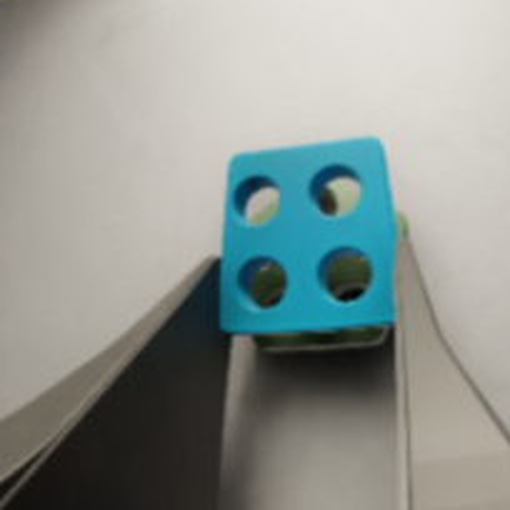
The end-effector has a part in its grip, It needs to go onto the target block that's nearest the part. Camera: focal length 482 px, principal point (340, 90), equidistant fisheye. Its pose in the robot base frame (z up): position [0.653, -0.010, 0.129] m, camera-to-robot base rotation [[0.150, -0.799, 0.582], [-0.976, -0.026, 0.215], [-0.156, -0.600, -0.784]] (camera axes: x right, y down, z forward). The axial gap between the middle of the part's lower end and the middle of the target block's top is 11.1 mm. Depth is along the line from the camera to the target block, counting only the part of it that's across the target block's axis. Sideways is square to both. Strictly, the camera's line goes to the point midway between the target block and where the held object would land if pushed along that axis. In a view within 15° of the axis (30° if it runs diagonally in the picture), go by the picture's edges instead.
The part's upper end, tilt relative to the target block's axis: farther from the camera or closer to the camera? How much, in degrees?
Closer, 5°
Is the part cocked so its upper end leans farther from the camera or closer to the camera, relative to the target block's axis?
Closer
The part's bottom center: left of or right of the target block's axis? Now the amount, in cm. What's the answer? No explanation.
Right, 0.23 cm
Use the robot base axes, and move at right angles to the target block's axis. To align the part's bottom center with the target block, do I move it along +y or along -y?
+y
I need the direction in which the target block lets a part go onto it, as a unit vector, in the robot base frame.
[0.00, 0.00, -1.00]
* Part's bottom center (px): (312, 240)
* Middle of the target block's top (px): (314, 260)
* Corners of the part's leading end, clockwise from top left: (231, 167), (389, 144), (410, 323), (232, 335)
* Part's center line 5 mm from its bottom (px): (306, 236)
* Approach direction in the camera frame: [0.16, 0.60, 0.78]
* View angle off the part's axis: 19°
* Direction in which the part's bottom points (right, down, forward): [0.21, 0.48, 0.85]
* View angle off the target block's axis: 21°
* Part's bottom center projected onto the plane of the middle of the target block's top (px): (320, 254)
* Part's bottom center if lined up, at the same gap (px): (305, 247)
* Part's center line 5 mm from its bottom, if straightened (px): (307, 233)
